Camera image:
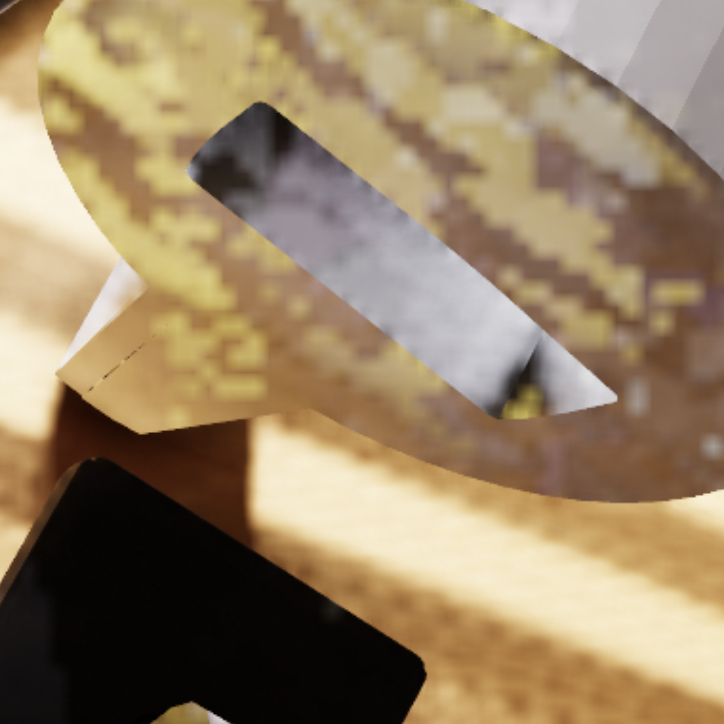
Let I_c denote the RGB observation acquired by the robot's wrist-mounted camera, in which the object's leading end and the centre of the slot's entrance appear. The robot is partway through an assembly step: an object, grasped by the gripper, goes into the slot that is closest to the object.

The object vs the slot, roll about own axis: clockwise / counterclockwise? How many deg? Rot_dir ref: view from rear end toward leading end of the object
6° counterclockwise
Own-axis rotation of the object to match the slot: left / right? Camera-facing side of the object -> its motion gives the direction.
Right
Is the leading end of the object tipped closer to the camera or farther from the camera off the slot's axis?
Closer
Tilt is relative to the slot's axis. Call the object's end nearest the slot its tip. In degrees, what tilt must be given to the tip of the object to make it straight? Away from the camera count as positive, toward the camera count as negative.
+5°
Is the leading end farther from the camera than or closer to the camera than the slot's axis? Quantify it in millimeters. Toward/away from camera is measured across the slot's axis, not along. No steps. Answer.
17 mm farther
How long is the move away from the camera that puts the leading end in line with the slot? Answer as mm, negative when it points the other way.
-17
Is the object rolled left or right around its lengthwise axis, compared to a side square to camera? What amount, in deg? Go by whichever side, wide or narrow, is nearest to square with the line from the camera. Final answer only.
15° right
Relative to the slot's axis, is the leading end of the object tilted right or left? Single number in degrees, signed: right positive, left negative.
1
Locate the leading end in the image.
[246, 562]
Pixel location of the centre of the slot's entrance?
[399, 281]
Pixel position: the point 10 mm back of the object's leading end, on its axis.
[202, 642]
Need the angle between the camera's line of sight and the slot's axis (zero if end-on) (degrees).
63
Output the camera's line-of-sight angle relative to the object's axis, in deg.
79
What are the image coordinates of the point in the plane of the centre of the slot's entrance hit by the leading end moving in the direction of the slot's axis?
[361, 345]
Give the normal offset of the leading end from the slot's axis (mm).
17
